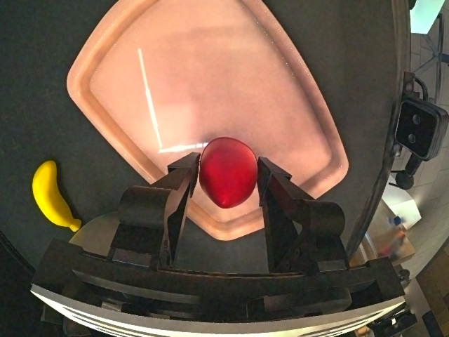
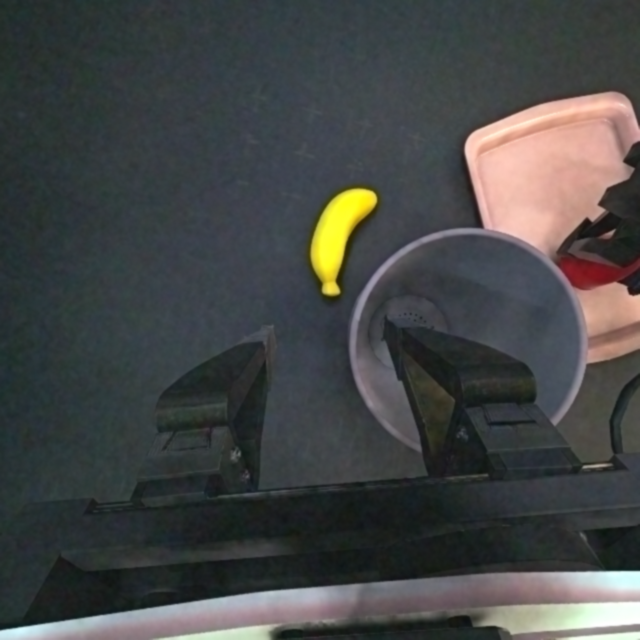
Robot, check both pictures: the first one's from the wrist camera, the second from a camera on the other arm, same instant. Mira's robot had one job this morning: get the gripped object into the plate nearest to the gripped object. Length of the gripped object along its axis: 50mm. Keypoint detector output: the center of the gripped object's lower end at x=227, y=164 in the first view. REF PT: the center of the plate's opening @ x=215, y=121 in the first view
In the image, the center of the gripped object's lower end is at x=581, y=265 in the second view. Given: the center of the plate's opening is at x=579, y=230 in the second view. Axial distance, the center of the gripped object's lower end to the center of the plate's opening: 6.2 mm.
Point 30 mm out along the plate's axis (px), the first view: x=213, y=138
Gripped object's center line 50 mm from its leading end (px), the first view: x=229, y=203
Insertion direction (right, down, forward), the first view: [0.00, -0.52, 0.85]
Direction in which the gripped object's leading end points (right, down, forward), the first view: [-0.01, -0.42, 0.91]
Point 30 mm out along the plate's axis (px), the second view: x=615, y=217
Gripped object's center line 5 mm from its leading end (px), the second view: x=587, y=263
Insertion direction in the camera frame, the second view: [0.01, -0.01, 1.00]
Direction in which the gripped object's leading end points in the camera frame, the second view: [-0.04, 0.10, 0.99]
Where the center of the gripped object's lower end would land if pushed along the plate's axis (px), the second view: x=575, y=266
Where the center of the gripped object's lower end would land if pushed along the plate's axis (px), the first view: x=227, y=160

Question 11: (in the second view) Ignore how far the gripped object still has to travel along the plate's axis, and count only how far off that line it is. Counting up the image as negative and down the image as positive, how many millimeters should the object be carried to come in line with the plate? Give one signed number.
-29 mm

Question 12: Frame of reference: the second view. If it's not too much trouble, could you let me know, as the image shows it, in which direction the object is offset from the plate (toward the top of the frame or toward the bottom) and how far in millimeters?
Toward the bottom of the frame, 29 mm

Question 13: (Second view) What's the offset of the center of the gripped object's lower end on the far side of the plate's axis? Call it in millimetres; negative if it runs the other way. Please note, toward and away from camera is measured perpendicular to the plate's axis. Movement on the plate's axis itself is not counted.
-11

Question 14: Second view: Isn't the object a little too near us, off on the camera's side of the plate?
Yes

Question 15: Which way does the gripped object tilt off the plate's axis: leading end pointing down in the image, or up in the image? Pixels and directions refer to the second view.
Down

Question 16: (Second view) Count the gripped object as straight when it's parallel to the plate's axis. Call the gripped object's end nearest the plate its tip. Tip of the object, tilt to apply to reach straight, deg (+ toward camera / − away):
-4°

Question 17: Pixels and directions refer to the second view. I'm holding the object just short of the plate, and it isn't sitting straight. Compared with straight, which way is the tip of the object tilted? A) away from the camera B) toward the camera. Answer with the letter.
B
